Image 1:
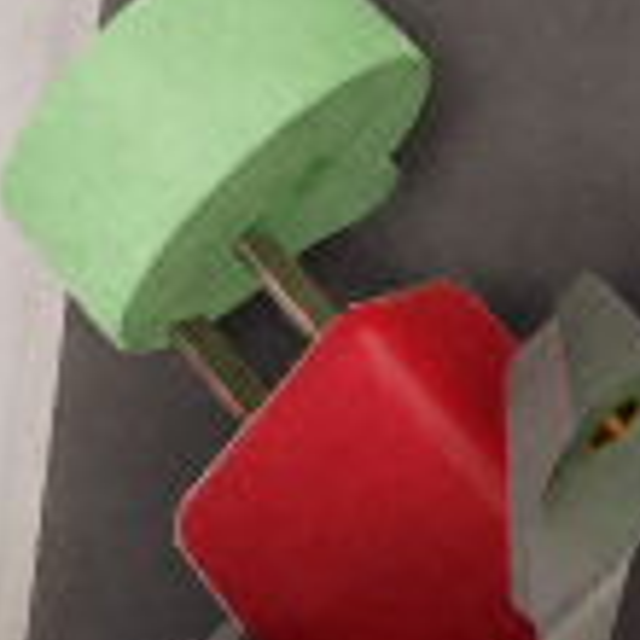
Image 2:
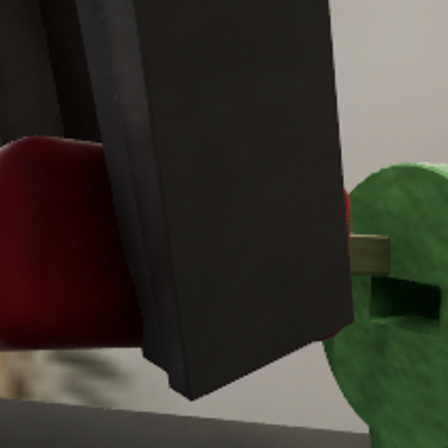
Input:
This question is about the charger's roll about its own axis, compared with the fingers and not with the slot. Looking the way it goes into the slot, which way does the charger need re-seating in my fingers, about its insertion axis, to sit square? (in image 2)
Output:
Clockwise

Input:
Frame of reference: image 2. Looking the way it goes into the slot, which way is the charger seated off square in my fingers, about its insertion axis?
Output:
Counterclockwise

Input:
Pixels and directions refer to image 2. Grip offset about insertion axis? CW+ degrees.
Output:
-15°

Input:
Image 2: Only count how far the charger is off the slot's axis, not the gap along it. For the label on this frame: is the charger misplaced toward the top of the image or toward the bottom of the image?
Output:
Top

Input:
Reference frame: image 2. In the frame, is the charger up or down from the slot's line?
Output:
It's up from the line in the frame.

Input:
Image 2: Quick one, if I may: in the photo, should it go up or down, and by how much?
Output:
Down, 7.8 mm

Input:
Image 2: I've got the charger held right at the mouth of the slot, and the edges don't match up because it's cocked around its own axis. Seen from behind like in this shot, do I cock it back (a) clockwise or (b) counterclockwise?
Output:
a

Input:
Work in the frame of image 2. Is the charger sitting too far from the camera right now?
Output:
Yes

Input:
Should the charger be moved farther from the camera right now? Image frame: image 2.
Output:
No

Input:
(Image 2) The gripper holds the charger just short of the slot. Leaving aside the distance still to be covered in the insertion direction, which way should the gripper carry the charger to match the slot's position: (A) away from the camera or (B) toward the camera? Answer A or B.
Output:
B

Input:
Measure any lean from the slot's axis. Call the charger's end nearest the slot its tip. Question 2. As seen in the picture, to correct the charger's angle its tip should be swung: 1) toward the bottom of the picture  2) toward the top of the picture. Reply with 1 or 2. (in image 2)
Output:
2

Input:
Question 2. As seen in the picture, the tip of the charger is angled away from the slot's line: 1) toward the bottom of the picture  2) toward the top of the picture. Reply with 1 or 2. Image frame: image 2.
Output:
1
